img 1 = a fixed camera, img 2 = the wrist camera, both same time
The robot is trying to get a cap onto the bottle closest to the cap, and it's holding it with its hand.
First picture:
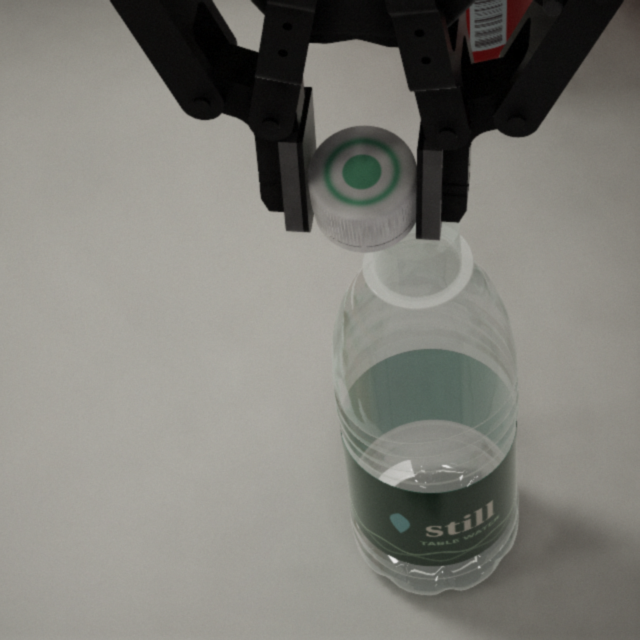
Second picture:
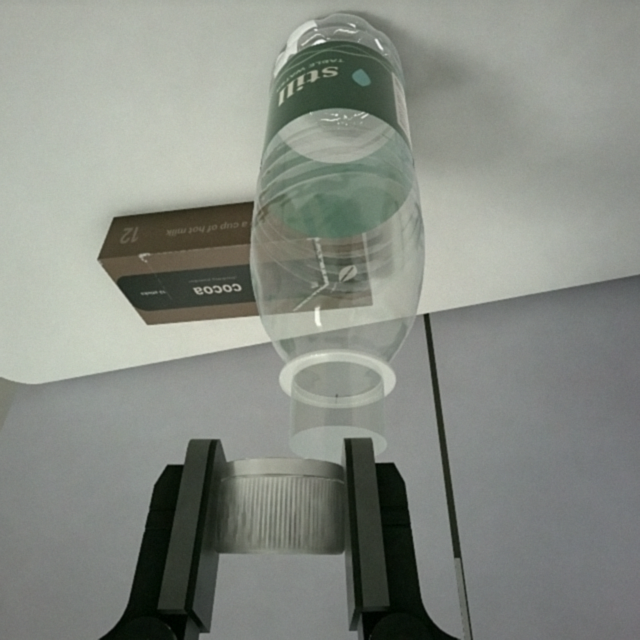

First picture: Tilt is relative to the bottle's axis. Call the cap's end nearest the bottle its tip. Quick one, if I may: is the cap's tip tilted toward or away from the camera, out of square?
Away

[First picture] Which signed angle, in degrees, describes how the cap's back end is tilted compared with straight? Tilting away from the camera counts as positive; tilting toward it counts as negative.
-10°

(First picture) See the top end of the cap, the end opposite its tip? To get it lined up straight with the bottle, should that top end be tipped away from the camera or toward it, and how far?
Away from the camera, 10 degrees.

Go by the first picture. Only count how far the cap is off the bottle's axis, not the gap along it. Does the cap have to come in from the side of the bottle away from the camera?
Yes

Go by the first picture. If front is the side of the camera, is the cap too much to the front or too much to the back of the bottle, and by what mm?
Too much to the back, 3 mm.

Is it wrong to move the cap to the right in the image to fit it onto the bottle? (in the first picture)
No

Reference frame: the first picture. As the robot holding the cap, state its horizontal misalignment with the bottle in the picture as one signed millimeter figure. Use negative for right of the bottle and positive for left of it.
+13 mm

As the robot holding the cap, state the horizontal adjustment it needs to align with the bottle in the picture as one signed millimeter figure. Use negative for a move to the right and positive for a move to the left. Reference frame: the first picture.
-13 mm
